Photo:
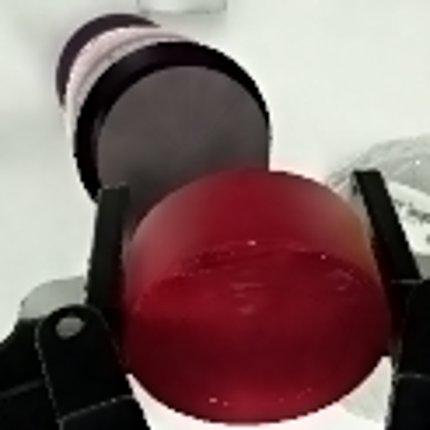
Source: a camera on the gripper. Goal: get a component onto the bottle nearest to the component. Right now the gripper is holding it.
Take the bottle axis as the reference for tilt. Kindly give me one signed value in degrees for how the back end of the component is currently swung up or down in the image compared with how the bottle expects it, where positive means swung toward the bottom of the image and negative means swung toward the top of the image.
+17.1°
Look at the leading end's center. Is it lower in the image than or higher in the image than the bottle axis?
Lower
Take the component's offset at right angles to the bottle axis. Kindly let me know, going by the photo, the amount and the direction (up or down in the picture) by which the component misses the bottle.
Down, 15 mm
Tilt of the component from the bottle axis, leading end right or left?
Right
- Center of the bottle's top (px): (186, 158)
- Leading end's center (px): (248, 269)
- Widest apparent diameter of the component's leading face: 244 px
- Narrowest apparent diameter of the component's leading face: 180 px
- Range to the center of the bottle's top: 16.5 cm
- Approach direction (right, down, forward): [-0.27, -0.41, 0.87]
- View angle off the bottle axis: 19.9°
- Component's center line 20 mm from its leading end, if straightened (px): (281, 314)
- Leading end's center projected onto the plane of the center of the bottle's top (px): (207, 214)
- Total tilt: 20.9°
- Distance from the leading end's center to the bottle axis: 15 mm
